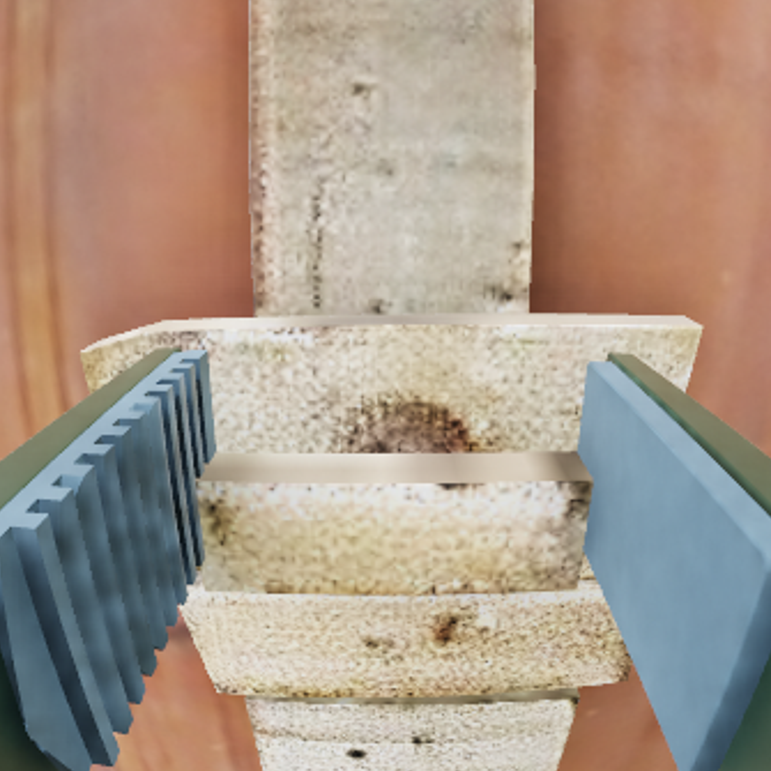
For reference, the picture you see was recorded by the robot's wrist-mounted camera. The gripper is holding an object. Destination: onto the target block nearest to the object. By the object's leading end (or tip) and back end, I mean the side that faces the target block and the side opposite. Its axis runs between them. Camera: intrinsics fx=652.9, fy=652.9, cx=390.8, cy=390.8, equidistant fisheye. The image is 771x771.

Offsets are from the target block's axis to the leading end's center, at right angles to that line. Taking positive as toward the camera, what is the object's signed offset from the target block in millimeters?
+5.0 mm

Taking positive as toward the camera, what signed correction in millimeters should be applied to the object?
-5.0 mm

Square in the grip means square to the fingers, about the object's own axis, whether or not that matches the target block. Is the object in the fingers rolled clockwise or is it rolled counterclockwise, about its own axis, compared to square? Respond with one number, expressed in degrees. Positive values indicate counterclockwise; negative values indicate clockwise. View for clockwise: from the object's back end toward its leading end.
1
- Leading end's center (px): [392, 508]
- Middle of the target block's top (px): [391, 468]
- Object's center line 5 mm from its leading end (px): [392, 527]
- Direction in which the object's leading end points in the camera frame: [0.00, -0.33, 0.94]
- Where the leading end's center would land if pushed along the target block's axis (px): [391, 441]
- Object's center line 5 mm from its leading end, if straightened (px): [392, 526]
